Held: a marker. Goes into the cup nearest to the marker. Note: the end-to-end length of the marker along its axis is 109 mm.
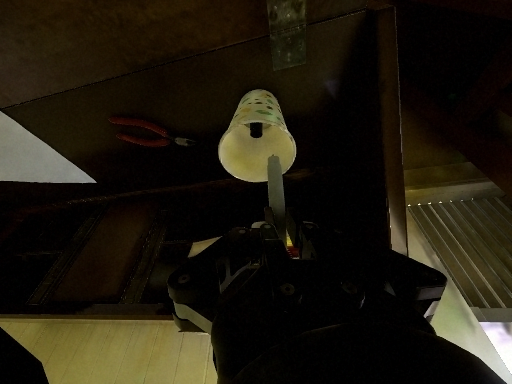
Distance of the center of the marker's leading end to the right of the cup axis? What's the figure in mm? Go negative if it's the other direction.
18
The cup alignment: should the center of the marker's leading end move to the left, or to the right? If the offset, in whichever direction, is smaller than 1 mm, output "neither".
Left
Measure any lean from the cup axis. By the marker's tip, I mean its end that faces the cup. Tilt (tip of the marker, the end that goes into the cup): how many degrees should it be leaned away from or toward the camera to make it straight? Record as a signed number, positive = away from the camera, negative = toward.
14.4°
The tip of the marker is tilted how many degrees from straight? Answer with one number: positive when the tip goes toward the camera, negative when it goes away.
+14.4°
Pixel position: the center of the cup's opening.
[257, 156]
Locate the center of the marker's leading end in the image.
[273, 154]
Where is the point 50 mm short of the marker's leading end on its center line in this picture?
[276, 194]
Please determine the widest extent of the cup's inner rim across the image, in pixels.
73 px
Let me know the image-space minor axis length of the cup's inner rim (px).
58 px
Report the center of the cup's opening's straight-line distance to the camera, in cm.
20.6 cm
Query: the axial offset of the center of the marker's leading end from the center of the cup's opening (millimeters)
0 mm
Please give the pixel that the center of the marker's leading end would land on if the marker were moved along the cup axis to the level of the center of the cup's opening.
[273, 154]
